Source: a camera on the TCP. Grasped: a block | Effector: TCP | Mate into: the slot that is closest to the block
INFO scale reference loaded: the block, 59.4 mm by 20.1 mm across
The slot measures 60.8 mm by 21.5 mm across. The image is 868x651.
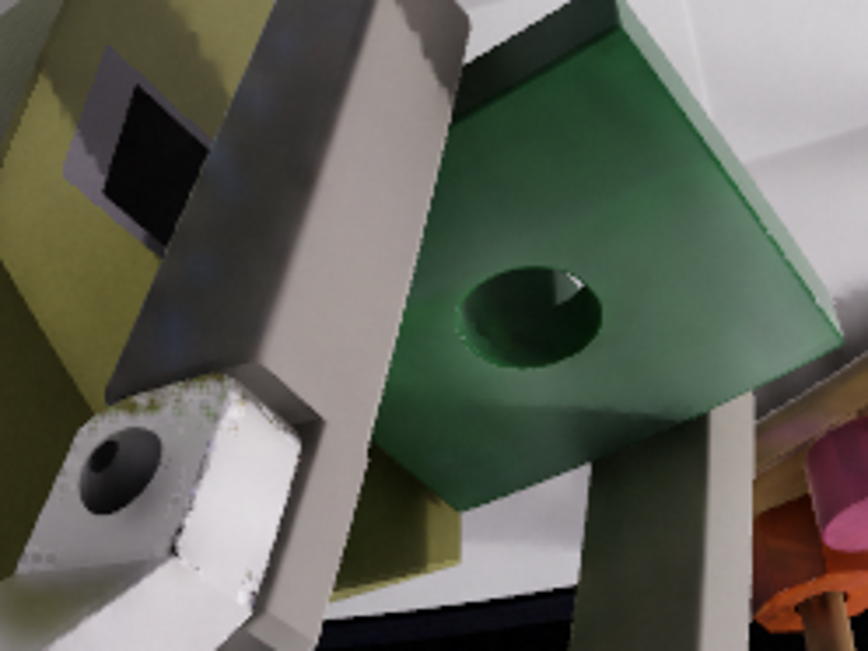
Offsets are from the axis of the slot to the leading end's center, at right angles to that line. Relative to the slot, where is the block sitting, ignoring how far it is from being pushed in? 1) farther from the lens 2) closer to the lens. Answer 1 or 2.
1
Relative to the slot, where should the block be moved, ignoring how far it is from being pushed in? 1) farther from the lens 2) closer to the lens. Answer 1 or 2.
2
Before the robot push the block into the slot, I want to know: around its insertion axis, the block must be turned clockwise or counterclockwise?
Counterclockwise
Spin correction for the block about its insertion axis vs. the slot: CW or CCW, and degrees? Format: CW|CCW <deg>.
CCW 5
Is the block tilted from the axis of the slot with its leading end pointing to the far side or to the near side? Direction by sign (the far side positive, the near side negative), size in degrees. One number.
-1
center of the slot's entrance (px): (276, 271)
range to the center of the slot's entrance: 16.1 cm
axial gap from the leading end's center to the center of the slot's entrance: 1.9 mm
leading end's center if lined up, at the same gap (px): (287, 265)
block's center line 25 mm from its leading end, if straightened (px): (492, 282)
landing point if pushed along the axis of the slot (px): (327, 358)
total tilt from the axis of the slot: 1°
